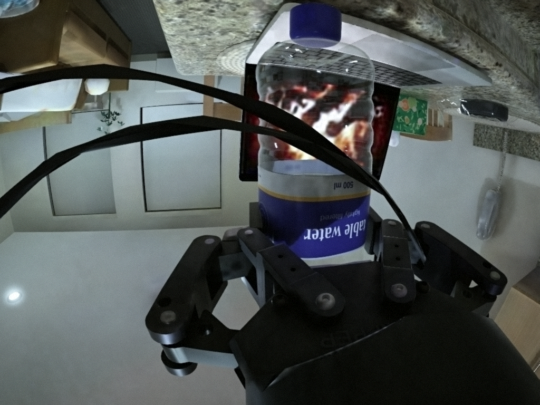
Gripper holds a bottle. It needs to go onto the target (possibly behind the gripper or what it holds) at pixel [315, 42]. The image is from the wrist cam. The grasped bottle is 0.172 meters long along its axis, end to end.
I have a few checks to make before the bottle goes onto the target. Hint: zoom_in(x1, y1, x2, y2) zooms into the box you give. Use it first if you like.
zoom_in(200, 0, 410, 210)
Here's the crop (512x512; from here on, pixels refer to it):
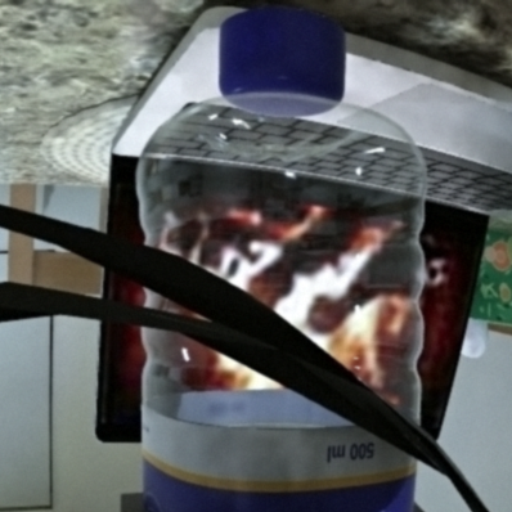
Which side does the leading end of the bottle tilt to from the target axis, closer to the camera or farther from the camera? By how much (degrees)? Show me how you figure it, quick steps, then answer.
If it were straight, the bottle would be seen about 74° from end-on
It's seen about 73° from end-on
Its tail end leans 74 - 73 = 1° closer to the camera, so its leading end points farther from the camera
Answer: farther, 1 degree
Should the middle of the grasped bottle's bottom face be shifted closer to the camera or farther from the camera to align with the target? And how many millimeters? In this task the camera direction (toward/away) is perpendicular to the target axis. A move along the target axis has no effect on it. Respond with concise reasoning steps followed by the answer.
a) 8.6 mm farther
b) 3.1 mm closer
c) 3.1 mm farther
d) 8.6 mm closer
Leading end at (276, 124), target at (281, 104)
Gap along the axis ≈ 8.1 mm
Pushed straight on, it lands at (277, 93)
Its miss has a component of 10.9 px closer to the camera
Scale that way ≈ 1.27 px/mm
Offset = 10.9 / 1.27 = 8.6 mm
Answer: a
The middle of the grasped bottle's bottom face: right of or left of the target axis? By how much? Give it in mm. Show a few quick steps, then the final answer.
Leading end at (276, 124), target at (281, 104)
Gap along the axis ≈ 8.1 mm
Pushed straight on, it lands at (277, 93)
Its miss has a component of 3.5 px left
Scale that way ≈ 4.23 px/mm
Offset = 3.5 / 4.23 = 0.8 mm
Answer: left, 0.8 mm
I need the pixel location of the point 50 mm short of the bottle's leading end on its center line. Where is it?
(278, 336)
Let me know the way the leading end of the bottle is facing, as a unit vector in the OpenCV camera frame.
[-0.01, -0.96, -0.28]
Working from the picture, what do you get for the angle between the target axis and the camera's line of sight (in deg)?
72 degrees
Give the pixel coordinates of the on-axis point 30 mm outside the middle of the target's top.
(276, 220)
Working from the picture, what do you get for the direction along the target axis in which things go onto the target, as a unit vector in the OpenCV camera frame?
[0.05, -0.95, -0.30]
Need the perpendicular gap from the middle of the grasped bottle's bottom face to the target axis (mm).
8.6 mm
